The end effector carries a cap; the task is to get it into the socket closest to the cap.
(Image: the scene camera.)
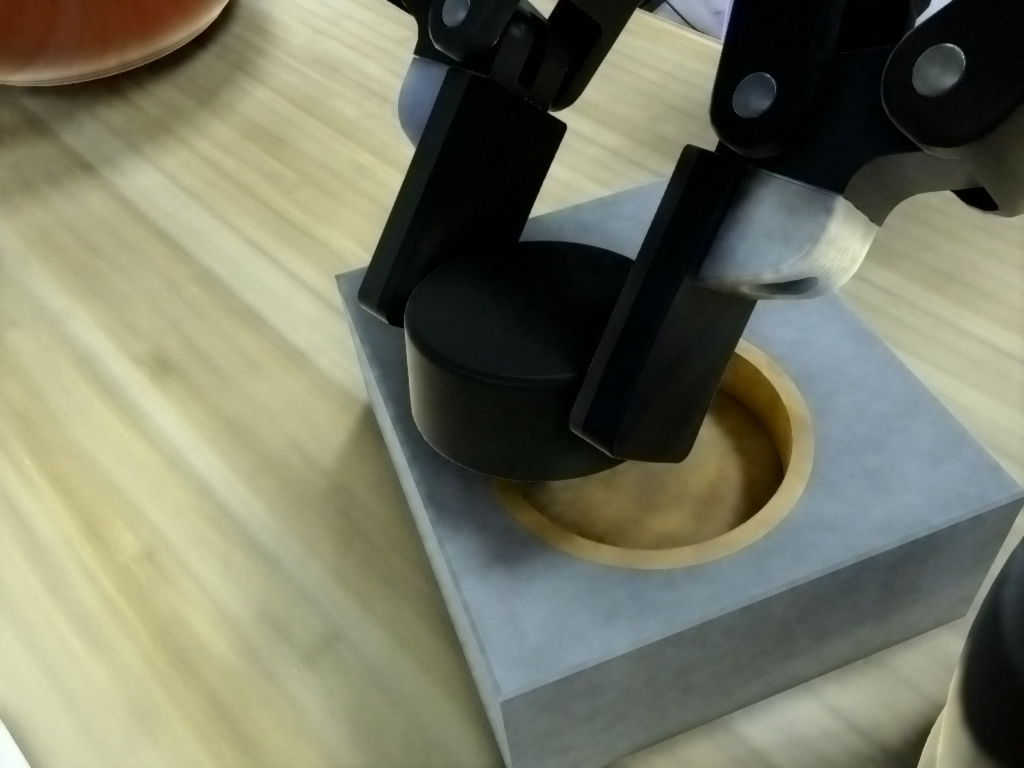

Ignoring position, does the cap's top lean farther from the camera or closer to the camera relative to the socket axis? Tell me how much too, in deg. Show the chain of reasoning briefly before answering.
Leading end at [540, 395]
10 mm back along its center line: [539, 340]
If it were straight, that would be at [536, 348]
The difference has a component of 8.8 px farther from the camera
At about 4.88 px/mm, that's 8.8 / 4.88 = 1.8 mm
Its top leans asin(1.8 / 10) = 10° that way, so its leading end points closer to the camera
Answer: 10 deg farther
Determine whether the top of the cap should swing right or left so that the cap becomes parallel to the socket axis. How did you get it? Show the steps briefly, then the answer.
Leading end at [540, 395]
10 mm back along its center line: [539, 340]
If it were straight, that would be at [536, 348]
The difference has a component of 2.6 px right
At about 6.93 px/mm, that's 2.6 / 6.93 = 0.4 mm
Its top leans asin(0.4 / 10) = 2° that way, so its leading end points left
Answer: left
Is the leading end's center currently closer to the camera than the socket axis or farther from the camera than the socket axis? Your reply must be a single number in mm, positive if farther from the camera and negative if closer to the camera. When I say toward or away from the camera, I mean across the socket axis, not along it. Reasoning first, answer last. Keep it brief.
Leading end at [540, 395], socket at [643, 426]
Gap along the axis ≈ 5.0 mm
Pushed straight in, it lands at [542, 417]
Its miss has a component of 11.9 px farther from the camera
Scale that way ≈ 4.95 px/mm
Offset = 11.9 / 4.95 = 2.4 mm
Answer: +2.4
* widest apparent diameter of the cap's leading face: 260 px
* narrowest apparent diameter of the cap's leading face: 157 px
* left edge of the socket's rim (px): [498, 430]
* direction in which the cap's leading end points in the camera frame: [0.03, 0.80, 0.59]
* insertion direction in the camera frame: [0.08, 0.68, 0.73]
